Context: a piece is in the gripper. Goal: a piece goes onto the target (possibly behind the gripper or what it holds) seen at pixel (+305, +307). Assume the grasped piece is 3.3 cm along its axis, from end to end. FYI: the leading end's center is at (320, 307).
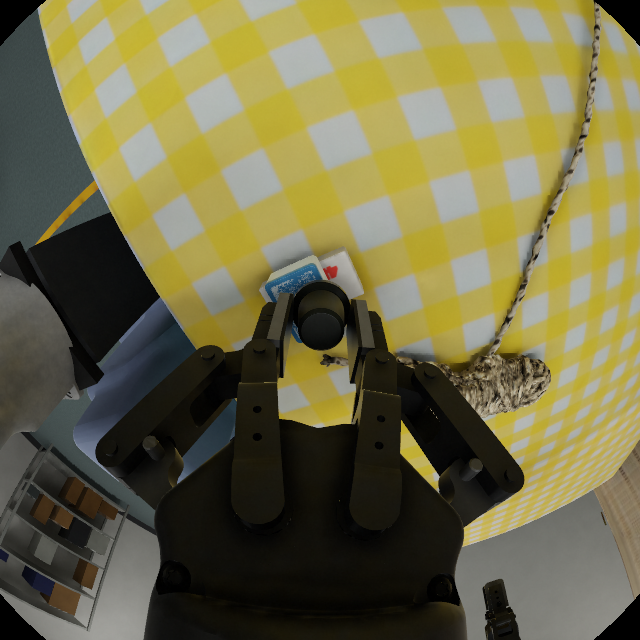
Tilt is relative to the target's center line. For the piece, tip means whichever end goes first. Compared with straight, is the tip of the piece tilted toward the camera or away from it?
The tip is tilted 10.0° away from the camera.
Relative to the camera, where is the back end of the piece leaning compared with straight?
Toward the camera
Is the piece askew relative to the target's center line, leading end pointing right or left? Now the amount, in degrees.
0.4 degrees left
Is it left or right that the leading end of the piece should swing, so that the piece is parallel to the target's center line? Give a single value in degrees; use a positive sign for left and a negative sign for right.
-0.4
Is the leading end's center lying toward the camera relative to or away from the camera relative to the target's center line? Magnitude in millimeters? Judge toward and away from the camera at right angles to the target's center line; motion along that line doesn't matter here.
3.4 mm toward
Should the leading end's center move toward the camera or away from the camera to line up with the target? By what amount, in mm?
3.4 mm away
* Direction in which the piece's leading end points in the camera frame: [0.00, -0.36, 0.93]
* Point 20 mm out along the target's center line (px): (302, 326)
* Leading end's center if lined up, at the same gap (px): (304, 311)
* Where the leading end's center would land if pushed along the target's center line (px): (321, 303)
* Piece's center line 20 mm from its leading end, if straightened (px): (319, 327)
